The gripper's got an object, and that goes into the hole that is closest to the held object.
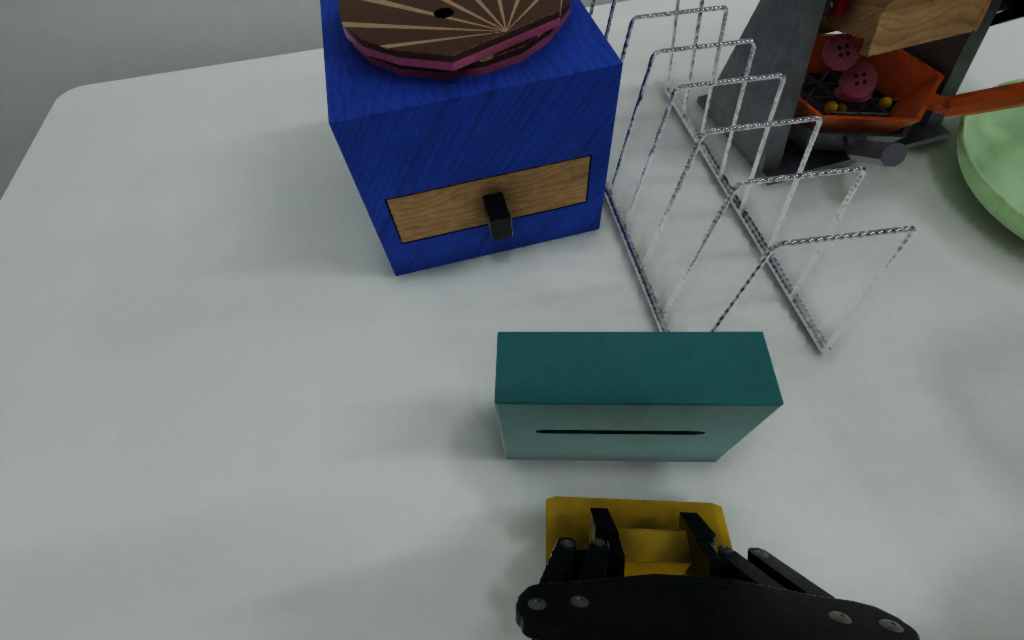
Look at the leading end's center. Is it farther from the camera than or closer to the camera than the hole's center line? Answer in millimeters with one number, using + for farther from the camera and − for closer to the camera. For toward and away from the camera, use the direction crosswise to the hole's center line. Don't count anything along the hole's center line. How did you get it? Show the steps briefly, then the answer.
Leading end at (632, 501), hole at (619, 432)
Gap along the axis ≈ 27.0 mm
Pushed straight in, it lands at (625, 436)
Its miss has a component of 4.7 px farther from the camera
Scale that way ≈ 0.74 px/mm
Offset = 4.7 / 0.74 = 6.4 mm
=> 6.4
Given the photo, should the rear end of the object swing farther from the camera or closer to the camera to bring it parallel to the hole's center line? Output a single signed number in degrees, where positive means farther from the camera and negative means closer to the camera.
12
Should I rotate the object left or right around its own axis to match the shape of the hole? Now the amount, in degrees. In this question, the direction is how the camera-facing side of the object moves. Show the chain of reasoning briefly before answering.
Across its leading end, its midline runs from (546, 497) to (720, 505)
Matched to the hole, that would run from (546, 498) to (720, 504)
So it's rolled about 1° right
=> 1° left
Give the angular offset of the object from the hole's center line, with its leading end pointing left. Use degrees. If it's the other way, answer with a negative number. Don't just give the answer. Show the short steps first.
Leading end at (632, 501)
20 mm back along its center line: (639, 553)
If it were straight, that would be at (638, 555)
The difference has a component of 1.0 px right
At about 2.67 px/mm, that's 1.0 / 2.67 = 0.4 mm
Its rear end leans asin(0.4 / 20) = 1° that way, so its leading end points left
=> 1
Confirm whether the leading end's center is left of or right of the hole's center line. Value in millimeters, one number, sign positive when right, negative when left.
2.6
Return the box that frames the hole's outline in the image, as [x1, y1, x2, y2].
[535, 429, 706, 434]
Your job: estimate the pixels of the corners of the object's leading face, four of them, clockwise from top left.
(546, 495), (721, 503), (718, 507), (546, 499)
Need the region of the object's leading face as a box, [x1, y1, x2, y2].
[546, 495, 721, 507]
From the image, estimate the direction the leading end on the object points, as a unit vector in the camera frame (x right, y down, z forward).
[0.05, -0.72, 0.69]
